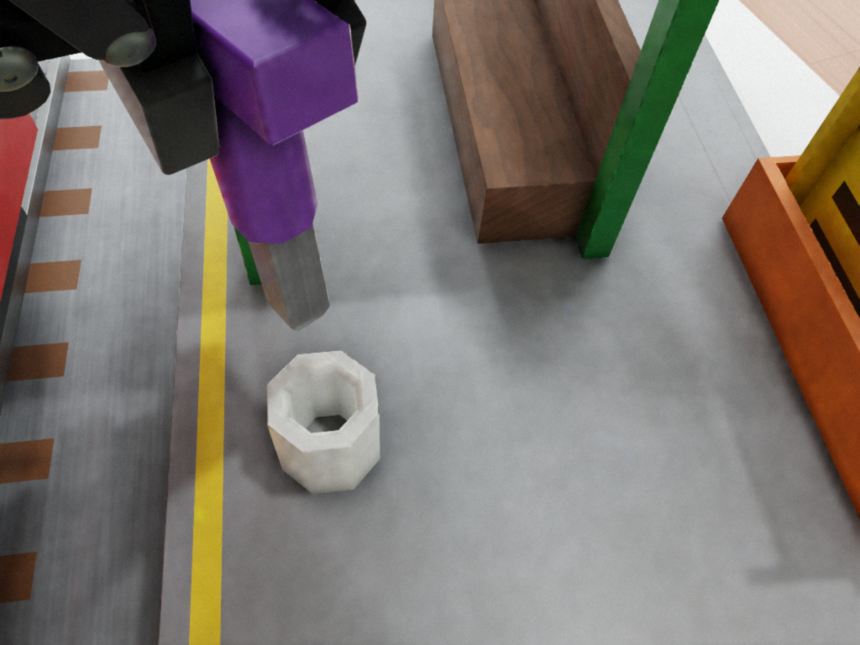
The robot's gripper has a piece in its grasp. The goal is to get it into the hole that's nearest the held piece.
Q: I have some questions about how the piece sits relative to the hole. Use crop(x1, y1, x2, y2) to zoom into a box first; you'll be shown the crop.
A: crop(170, 160, 510, 500)
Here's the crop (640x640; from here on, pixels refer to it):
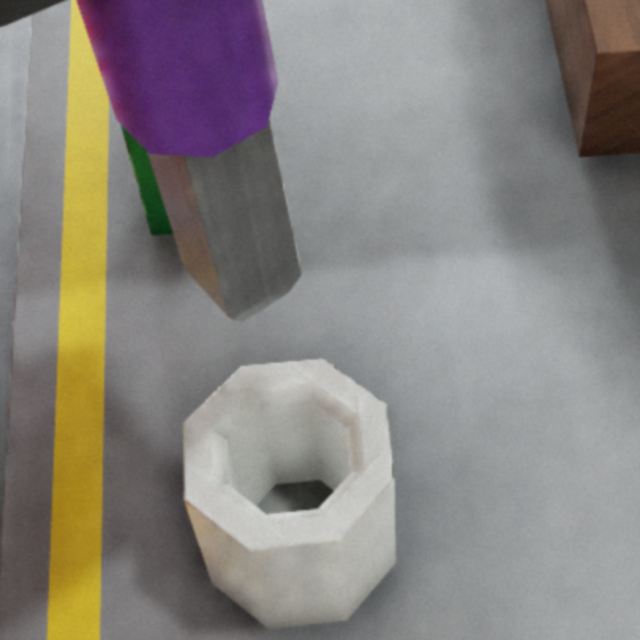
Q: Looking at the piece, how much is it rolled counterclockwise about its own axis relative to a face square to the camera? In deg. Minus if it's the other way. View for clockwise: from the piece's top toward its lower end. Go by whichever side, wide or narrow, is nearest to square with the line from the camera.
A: 23
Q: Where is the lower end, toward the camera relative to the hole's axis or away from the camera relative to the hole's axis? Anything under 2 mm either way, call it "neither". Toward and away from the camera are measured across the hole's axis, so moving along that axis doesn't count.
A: Away
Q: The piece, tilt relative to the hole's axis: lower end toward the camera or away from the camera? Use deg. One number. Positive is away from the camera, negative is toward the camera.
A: -6
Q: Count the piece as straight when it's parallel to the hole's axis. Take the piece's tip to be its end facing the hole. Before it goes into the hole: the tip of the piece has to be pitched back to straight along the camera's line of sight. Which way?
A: Away from the lens
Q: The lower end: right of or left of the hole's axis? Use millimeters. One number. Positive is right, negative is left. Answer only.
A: -1
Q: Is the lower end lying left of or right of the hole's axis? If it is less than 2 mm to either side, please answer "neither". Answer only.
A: neither
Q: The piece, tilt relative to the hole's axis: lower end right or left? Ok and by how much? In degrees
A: Right, 3°
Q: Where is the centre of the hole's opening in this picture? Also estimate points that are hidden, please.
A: (287, 450)
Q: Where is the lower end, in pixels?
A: (248, 290)
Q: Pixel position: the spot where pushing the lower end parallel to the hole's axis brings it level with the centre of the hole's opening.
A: (270, 412)
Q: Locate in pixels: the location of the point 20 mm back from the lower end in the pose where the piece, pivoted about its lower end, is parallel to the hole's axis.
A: (224, 155)
